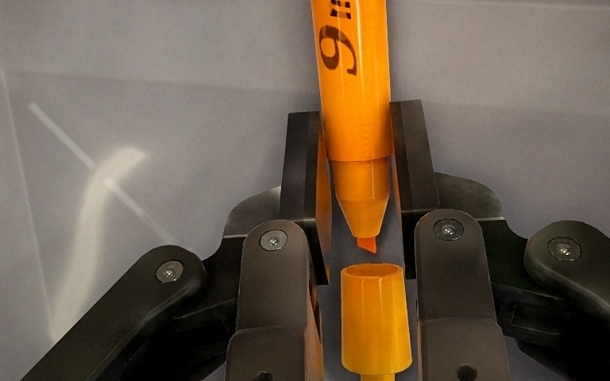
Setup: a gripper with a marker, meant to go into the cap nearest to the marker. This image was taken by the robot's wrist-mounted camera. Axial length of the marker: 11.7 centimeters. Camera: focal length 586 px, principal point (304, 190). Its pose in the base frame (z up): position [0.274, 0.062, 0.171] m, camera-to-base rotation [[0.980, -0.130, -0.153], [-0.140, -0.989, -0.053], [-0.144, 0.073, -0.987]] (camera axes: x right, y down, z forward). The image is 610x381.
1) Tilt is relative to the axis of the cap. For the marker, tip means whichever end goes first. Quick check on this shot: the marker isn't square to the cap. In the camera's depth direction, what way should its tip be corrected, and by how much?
Toward the camera, 9°
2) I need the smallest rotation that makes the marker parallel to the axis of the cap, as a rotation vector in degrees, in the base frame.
[-9, 1, -1]
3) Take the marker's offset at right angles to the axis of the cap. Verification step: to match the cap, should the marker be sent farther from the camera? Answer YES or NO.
NO
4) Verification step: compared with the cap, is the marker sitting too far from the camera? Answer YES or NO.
YES
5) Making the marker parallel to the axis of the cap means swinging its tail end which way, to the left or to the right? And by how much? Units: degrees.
right, 1 deg
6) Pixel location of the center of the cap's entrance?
(371, 269)
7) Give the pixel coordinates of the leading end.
(369, 252)
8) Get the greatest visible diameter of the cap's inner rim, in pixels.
52 px
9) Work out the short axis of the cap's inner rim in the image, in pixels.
13 px
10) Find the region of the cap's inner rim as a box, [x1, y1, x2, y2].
[345, 263, 398, 276]
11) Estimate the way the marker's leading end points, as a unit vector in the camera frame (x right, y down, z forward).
[0.10, 0.96, 0.25]
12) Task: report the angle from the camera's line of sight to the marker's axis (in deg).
69 deg
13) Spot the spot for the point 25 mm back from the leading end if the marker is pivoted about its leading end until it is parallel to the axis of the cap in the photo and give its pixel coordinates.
(364, 156)
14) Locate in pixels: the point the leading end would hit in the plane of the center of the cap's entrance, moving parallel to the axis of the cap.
(370, 268)
